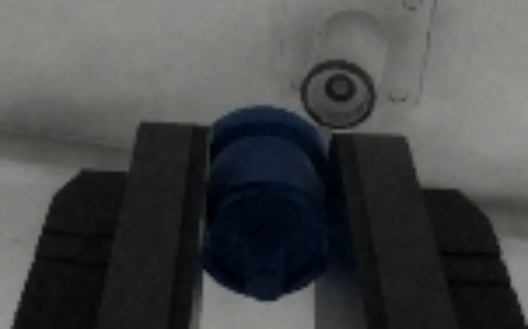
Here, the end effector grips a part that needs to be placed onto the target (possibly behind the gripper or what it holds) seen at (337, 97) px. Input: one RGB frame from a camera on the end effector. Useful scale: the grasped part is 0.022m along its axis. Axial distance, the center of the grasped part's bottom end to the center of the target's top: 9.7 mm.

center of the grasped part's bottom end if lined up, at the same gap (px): (326, 138)
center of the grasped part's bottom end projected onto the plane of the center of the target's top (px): (276, 123)
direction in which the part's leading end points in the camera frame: [0.04, -0.52, 0.85]

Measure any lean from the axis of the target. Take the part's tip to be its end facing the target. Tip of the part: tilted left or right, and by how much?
Left by 10°

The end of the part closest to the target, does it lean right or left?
It leans left.
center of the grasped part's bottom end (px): (261, 164)
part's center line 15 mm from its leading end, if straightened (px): (233, 241)
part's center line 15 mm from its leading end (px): (262, 242)

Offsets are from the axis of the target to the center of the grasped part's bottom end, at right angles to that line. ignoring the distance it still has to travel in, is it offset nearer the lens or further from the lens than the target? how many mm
further from the lens, 5.4 mm

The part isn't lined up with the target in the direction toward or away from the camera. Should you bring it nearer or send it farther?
Nearer
